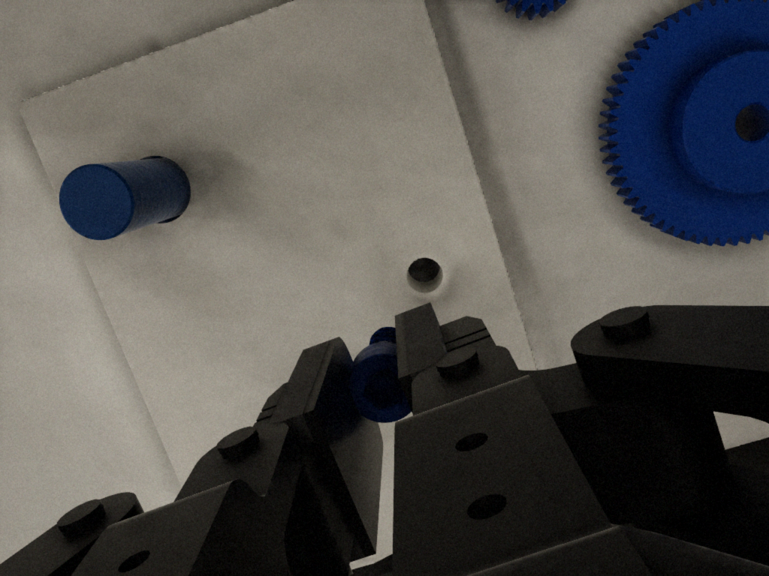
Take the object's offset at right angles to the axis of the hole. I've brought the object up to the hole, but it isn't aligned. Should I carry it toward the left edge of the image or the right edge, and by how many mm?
The right edge, 8.2 mm
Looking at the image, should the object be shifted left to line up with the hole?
No
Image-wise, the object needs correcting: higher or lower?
Higher
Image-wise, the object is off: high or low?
Low
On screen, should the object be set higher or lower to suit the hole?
higher
